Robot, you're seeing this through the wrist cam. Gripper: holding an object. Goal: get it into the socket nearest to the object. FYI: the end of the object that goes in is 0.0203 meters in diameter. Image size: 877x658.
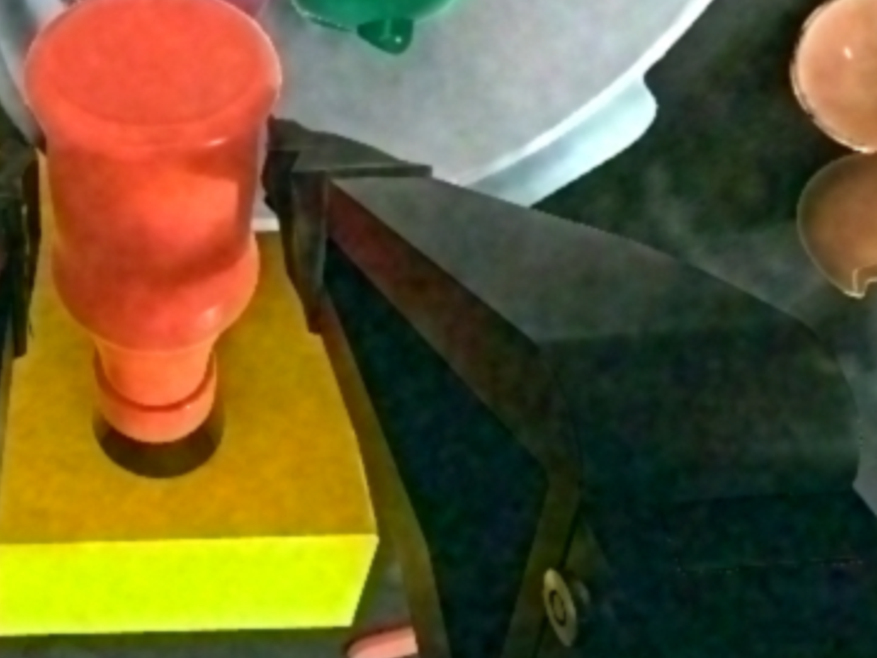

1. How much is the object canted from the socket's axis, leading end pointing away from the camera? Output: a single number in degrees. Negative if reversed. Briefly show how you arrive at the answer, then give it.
If it were straight, the object would be seen about 31° from end-on
It's seen about 32° from end-on
Its rear end leans 32 - 31 = 1° away from the camera, so its leading end points towards the camera
Answer: -1

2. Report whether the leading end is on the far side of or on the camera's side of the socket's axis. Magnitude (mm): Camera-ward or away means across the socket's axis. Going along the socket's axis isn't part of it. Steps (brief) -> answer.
Leading end at (154, 391), socket at (157, 414)
Gap along the axis ≈ 4.3 mm
Pushed straight in, it lands at (154, 404)
Its miss has a component of 9.8 px away from the camera
Scale that way ≈ 5.22 px/mm
Offset = 9.8 / 5.22 = 1.9 mm
Answer: Far side, 1.9 mm

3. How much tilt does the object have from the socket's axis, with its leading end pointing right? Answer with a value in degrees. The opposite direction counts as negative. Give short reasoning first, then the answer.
Leading end at (154, 391)
50 mm back along its center line: (151, 192)
If it were straight, that would be at (153, 198)
The difference has a component of 2.0 px left
At about 7.2 px/mm, that's 2.0 / 7.2 = 0.3 mm
Its rear end leans asin(0.3 / 50) = 0° that way
Answer: 0

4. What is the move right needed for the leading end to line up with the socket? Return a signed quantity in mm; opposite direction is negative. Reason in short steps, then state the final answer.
Leading end at (154, 391), socket at (157, 414)
Gap along the axis ≈ 4.3 mm
Pushed straight in, it lands at (154, 404)
Its miss has a component of 3.1 px left
Scale that way ≈ 5.78 px/mm
Offset = 3.1 / 5.78 = 0.5 mm
Answer: +0.5

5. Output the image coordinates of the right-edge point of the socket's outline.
(225, 416)
